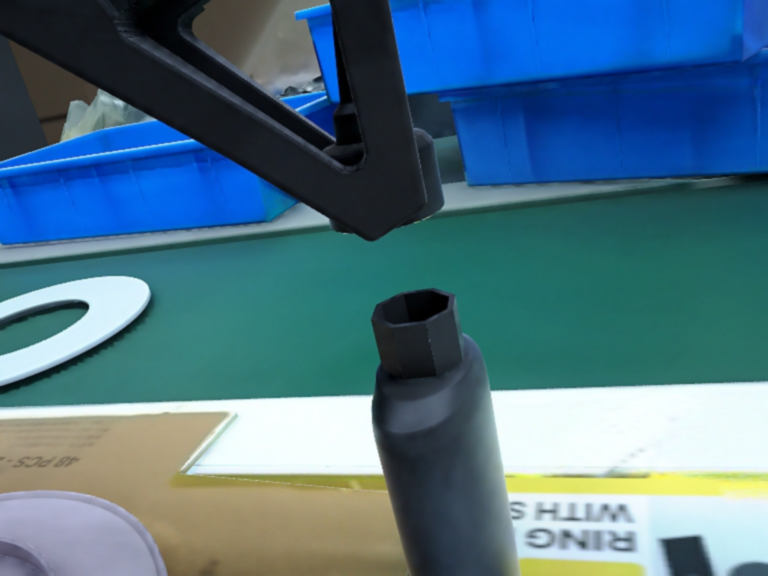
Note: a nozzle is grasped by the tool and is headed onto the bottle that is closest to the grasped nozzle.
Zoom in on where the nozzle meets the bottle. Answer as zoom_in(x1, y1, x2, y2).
zoom_in(270, 180, 480, 390)
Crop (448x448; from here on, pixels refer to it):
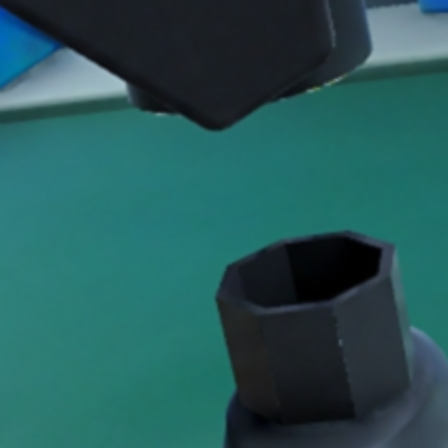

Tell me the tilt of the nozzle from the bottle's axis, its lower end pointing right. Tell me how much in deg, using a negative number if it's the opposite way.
0

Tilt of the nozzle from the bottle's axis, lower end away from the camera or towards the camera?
Towards

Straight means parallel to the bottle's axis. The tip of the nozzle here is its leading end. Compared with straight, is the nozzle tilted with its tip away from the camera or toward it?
It's tilted with its tip toward the camera.

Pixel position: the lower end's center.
[250, 74]

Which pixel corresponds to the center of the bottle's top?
[305, 270]

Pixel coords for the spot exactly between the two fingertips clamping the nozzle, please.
[264, 59]

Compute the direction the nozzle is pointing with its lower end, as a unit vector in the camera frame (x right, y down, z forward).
[0.21, 0.92, 0.34]

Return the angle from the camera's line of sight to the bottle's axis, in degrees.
66°

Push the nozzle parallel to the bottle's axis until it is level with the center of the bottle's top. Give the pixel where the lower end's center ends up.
[293, 275]

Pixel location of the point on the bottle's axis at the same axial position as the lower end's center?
[263, 70]

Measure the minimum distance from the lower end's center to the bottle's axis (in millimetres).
2 mm
